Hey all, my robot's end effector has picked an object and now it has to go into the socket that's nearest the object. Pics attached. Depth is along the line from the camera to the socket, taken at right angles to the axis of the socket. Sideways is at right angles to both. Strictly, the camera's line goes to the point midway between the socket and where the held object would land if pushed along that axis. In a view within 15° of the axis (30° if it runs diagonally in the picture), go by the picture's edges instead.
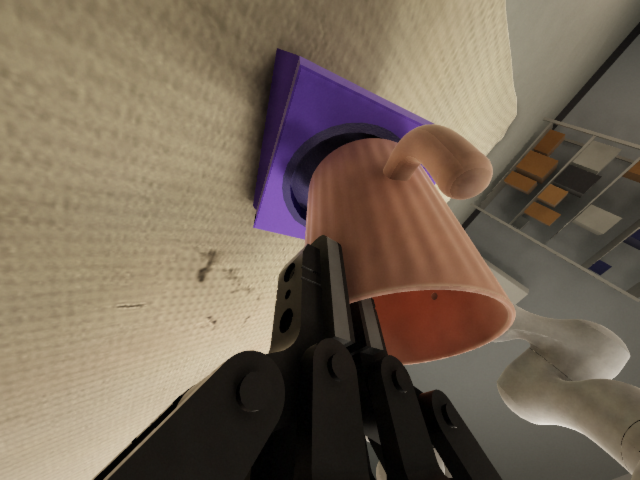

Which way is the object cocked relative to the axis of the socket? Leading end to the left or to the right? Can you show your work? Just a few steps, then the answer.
Leading end at (363, 192)
50 mm back along its center line: (377, 248)
If it were straight, that would be at (382, 247)
The difference has a component of 5.6 px to the left
At about 1.94 px/mm, that's 5.6 / 1.94 = 2.9 mm
Its tail end leans asin(2.9 / 50) = 3° that way, so its leading end points to the right
So: right
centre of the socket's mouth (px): (347, 191)
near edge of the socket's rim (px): (329, 137)
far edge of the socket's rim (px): (360, 229)
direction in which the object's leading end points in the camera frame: [-0.02, -0.74, 0.68]
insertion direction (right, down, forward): [-0.07, -0.73, 0.68]
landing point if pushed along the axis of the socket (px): (362, 187)
